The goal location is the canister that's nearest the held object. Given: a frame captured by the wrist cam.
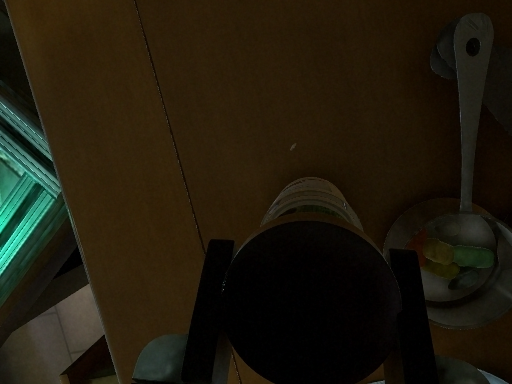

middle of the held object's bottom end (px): (308, 291)
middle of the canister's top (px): (310, 251)
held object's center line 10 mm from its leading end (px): (308, 306)
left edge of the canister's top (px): (257, 249)
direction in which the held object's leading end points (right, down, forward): [0.14, -0.13, 0.98]
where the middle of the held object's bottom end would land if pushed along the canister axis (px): (309, 256)
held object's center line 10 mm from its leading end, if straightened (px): (308, 306)
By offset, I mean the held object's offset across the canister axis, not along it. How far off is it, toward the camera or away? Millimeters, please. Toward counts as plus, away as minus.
-1.9 mm
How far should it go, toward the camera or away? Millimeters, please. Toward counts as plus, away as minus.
+1.9 mm
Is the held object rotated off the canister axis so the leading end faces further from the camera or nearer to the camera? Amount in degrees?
nearer, 1°
